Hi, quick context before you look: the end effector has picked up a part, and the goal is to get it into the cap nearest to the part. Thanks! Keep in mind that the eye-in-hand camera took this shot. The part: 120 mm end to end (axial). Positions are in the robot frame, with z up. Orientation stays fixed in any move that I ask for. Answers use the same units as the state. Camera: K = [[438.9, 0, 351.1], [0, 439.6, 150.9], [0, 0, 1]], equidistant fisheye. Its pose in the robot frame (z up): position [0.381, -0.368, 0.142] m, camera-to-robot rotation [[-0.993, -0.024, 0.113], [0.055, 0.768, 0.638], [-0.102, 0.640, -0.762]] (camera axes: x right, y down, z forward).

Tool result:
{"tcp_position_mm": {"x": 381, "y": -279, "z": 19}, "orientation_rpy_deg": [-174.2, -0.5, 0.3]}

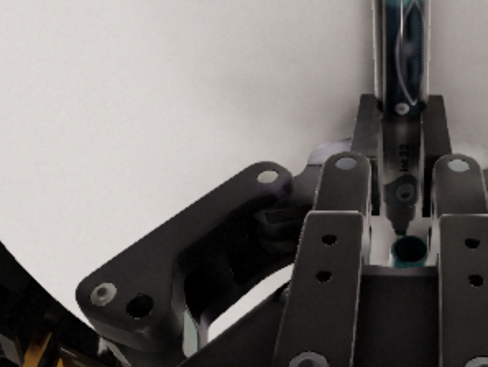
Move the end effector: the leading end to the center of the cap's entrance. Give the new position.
{"x": 377, "y": -271, "z": 21}

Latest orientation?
[-174.2, -0.5, 0.3]
